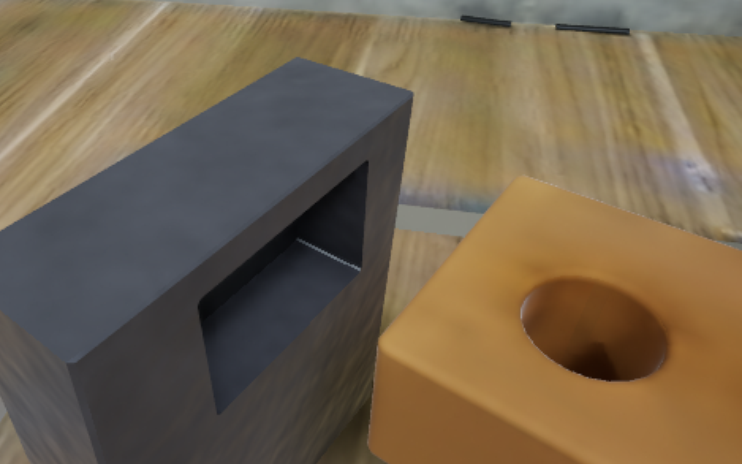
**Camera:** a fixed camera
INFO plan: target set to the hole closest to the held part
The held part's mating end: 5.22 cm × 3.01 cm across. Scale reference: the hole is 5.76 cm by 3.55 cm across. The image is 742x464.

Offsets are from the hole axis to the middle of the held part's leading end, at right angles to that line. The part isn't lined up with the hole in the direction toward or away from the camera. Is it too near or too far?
Too near
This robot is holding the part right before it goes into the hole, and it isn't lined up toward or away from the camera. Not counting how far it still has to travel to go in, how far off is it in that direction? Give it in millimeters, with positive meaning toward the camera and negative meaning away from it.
+9.9 mm
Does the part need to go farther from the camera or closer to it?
Farther from the camera, by 9.9 mm.
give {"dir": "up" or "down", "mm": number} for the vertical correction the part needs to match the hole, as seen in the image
{"dir": "down", "mm": 9.2}
